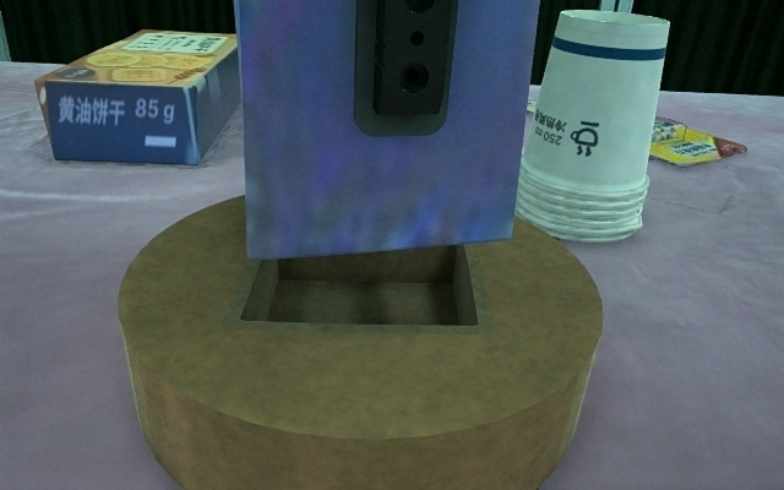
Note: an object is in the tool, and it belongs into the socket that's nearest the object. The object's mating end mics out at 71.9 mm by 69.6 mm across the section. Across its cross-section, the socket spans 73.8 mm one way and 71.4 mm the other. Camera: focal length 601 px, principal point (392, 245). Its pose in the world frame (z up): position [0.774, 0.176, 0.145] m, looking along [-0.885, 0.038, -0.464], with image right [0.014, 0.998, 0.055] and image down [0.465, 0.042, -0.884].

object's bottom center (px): (367, 199)
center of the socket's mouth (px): (366, 265)
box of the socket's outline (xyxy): [239, 218, 485, 329]
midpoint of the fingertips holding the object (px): (366, 86)
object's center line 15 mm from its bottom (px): (368, 152)
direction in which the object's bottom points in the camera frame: [-0.04, 0.88, 0.47]
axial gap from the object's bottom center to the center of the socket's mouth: 31.7 mm
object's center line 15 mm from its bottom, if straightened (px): (369, 152)
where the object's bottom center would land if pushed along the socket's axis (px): (364, 287)
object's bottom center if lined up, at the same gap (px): (369, 181)
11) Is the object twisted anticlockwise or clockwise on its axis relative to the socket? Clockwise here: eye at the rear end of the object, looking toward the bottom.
anticlockwise
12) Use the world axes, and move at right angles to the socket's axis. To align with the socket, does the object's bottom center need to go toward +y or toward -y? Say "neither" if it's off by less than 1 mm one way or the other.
neither
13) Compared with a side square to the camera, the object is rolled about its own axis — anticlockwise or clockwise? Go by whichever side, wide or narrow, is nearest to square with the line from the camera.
anticlockwise
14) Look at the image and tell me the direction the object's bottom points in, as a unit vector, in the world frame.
[-0.01, 0.02, -1.00]
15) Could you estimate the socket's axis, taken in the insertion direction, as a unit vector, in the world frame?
[0.00, 0.00, -1.00]
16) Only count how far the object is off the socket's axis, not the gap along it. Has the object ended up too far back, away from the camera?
No
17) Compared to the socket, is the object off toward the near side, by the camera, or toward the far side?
Toward the near side, 14.3 mm.
